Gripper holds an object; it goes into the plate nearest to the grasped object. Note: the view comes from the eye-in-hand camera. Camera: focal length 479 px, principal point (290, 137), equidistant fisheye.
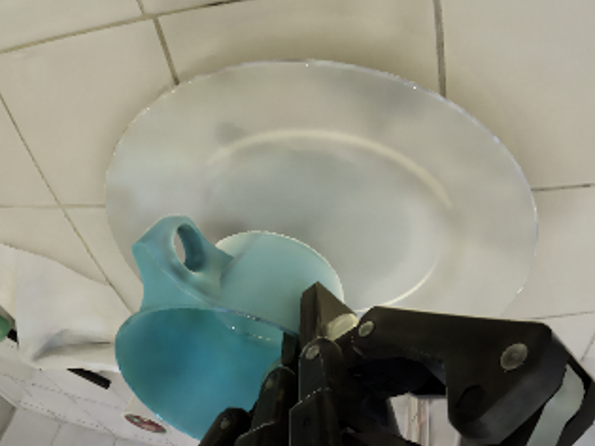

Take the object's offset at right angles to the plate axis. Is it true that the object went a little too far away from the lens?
Yes
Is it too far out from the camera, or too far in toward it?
Too far out from the camera, 9.0 mm.
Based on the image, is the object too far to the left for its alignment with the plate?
Yes
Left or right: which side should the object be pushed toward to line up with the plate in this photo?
right
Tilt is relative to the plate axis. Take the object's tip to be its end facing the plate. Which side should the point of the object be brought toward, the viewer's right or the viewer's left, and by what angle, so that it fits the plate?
The viewer's left, 4°
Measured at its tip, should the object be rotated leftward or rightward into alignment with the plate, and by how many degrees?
Leftward, 4°
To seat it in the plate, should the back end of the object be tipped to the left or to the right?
right
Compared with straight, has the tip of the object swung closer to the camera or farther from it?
farther
